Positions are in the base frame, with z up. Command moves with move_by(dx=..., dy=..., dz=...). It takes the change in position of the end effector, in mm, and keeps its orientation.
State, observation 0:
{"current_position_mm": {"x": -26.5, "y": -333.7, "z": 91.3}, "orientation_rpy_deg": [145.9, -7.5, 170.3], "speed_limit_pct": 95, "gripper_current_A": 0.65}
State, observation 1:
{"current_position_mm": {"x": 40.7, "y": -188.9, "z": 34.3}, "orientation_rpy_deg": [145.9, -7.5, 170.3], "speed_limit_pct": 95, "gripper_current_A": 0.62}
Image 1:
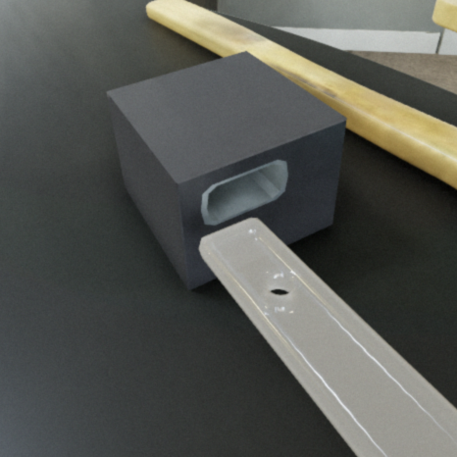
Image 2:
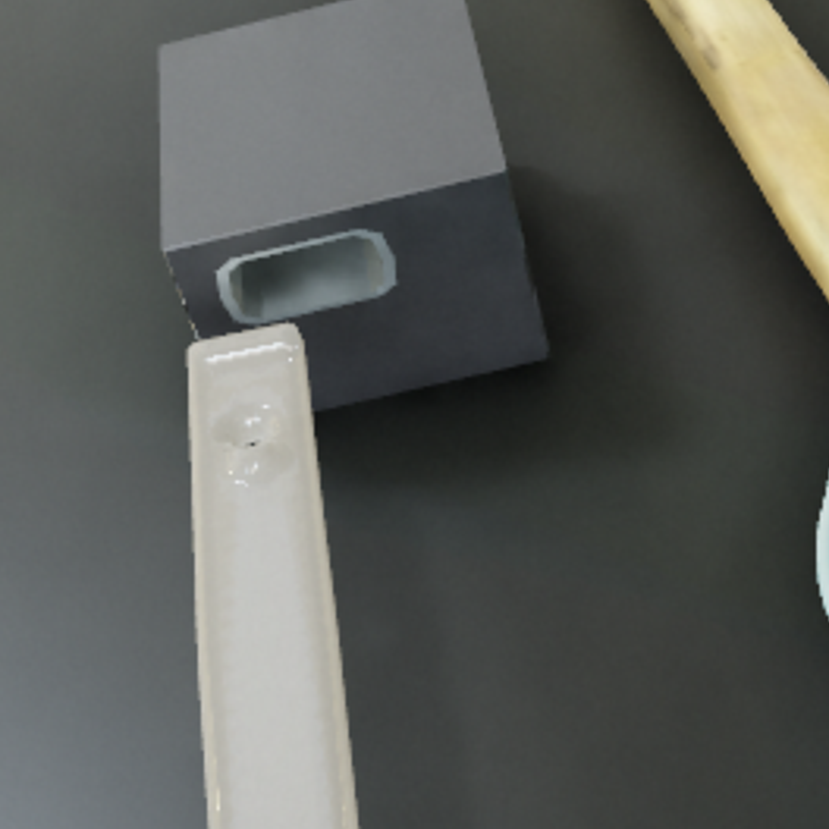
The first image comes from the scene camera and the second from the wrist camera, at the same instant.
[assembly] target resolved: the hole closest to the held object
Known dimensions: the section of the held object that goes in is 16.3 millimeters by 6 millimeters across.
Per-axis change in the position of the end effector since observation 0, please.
{"x": 67.2, "y": 144.8, "z": -57.0}
